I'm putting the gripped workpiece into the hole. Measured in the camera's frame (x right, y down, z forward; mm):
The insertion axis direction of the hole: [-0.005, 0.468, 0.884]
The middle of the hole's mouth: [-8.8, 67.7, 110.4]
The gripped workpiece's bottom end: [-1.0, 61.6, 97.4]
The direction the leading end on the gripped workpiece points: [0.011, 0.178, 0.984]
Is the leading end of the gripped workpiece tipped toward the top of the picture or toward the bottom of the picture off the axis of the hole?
up
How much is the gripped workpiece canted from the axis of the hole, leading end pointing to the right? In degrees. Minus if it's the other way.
+1
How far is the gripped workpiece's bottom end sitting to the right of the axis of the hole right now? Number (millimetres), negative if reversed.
+7.7
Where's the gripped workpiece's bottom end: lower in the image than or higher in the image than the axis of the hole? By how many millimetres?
lower, 0.7 mm
